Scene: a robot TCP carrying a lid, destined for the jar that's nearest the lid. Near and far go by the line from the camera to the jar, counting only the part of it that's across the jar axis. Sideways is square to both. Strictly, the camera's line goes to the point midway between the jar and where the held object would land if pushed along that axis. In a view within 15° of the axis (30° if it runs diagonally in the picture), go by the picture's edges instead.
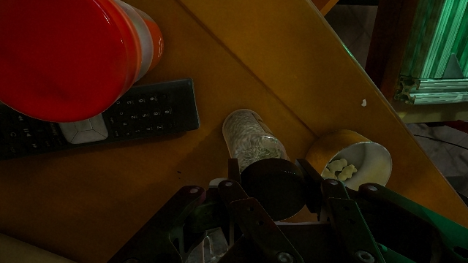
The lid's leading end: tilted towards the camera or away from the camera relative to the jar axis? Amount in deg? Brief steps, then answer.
If it were straight, the lid would be seen about 40° from end-on
It's seen about 44° from end-on
Its tail end leans 44 - 40 = 4° away from the camera, so its leading end points towards the camera
Final answer: Towards, 4°
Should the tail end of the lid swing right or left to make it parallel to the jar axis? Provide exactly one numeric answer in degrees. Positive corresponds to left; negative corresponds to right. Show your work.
Leading end at (270, 184)
10 mm back along its center line: (272, 195)
If it were straight, that would be at (274, 193)
The difference has a component of 2.7 px left
At about 1.57 px/mm, that's 2.7 / 1.57 = 1.7 mm
Its tail end leans asin(1.7 / 10) = 10° that way, so its leading end points right
Final answer: -10
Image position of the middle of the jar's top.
(260, 161)
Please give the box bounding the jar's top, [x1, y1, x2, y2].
[233, 136, 287, 185]
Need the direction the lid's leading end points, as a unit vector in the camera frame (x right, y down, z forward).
[-0.03, -0.50, 0.87]
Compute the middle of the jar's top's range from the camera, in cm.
18.6 cm
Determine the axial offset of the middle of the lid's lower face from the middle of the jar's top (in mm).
29.3 mm
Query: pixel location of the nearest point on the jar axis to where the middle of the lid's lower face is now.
(272, 183)
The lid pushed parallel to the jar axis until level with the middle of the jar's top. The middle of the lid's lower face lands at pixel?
(258, 162)
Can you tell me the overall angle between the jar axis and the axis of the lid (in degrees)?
11°
